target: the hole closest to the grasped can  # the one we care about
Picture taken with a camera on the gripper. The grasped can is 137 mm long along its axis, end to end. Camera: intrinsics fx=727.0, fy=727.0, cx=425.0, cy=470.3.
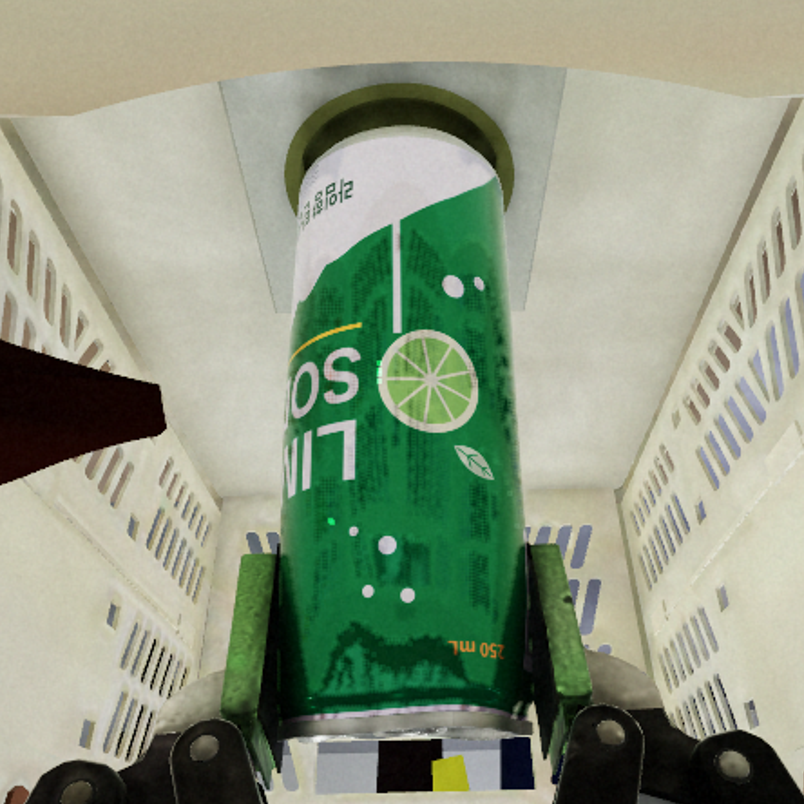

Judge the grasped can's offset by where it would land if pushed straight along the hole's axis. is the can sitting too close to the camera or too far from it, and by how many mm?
too close to the camera, 5 mm
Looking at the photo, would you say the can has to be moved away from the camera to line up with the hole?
Yes
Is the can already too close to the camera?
Yes
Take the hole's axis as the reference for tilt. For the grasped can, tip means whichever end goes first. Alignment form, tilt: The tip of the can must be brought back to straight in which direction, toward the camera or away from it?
The tip must be brought back 10° away from the camera.
